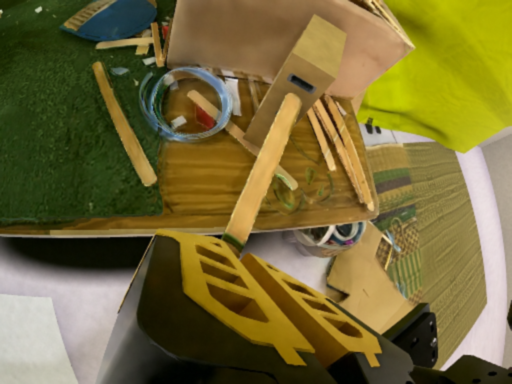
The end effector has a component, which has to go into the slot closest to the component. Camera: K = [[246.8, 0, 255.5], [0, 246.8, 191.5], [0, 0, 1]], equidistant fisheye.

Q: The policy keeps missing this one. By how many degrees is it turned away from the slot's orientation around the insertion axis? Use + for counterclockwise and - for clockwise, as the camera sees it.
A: -9°
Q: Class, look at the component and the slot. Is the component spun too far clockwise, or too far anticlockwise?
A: clockwise
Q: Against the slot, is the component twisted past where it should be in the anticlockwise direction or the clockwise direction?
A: clockwise
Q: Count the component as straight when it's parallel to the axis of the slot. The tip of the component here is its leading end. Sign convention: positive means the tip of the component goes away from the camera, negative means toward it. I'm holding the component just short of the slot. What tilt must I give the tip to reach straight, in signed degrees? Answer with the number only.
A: 6
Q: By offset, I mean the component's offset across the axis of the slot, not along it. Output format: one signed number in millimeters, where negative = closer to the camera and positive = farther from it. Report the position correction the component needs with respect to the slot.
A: -4
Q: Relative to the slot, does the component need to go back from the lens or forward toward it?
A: Forward toward the lens, 4 mm.
